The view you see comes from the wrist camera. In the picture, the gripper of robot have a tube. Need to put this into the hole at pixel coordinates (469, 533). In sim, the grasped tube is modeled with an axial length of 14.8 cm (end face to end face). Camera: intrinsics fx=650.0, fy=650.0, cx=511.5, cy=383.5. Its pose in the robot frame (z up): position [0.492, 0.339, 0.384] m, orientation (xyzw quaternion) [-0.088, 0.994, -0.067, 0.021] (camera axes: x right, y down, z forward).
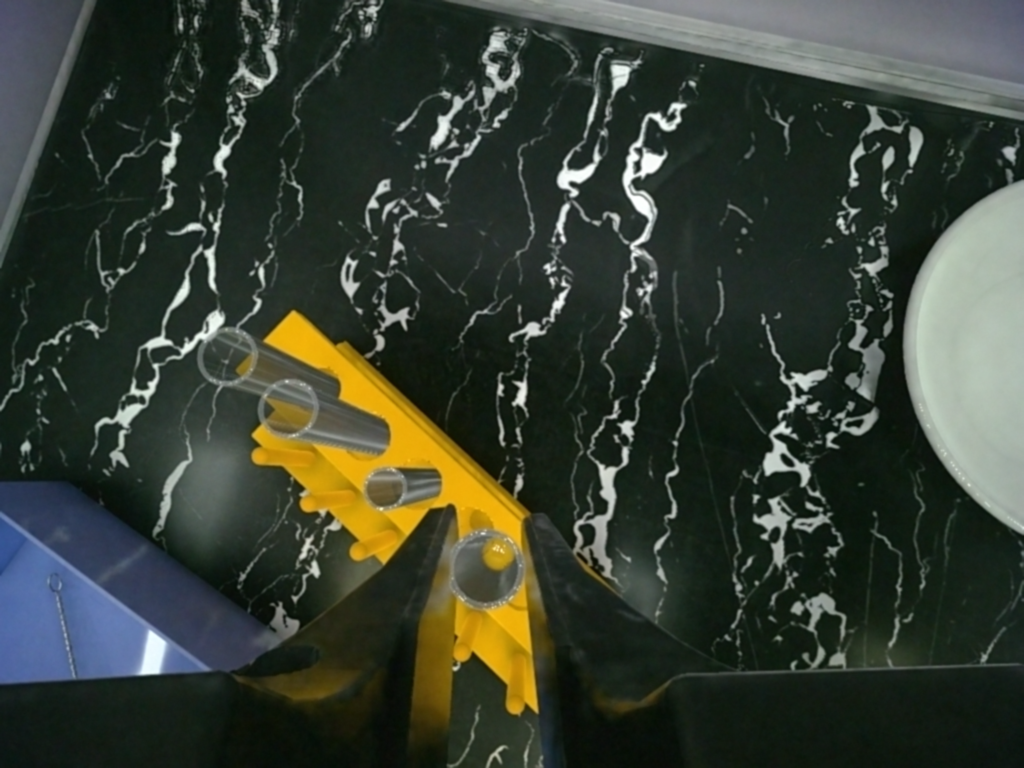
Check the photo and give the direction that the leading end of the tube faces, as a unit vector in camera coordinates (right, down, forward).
[0.00, 0.23, 0.97]
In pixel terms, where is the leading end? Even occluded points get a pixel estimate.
(498, 553)
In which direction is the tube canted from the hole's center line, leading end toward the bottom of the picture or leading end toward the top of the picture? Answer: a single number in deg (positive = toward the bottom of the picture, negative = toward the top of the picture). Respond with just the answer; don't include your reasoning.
6
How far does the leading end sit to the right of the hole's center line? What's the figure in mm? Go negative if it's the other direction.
13.6
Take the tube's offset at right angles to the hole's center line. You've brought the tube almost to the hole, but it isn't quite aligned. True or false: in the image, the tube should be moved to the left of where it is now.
True
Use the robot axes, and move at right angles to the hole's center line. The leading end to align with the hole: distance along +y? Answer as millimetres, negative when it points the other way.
-4.2
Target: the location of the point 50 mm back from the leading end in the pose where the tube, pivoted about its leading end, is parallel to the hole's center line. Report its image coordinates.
(491, 570)
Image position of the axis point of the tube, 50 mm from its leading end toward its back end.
(496, 556)
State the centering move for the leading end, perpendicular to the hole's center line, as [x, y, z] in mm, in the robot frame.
[14.6, -4.2, 0.0]
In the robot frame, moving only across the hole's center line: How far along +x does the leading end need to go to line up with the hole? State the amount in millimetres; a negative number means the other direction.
14.6
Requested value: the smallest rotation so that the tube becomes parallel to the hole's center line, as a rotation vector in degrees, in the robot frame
[-6, 1, 0]
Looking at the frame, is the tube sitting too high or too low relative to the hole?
Too low
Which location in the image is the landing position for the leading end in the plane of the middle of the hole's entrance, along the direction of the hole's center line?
(500, 549)
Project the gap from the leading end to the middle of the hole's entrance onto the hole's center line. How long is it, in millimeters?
Hard to tell from nearly end-on: roughly 0 to 28 mm. A side view would help.
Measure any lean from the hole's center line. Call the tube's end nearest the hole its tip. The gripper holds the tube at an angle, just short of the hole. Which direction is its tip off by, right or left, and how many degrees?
Left, 2 degrees
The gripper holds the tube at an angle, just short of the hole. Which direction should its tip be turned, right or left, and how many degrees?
Right, 2 degrees
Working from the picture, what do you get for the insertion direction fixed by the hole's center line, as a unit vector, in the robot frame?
[0.00, 0.00, -1.00]
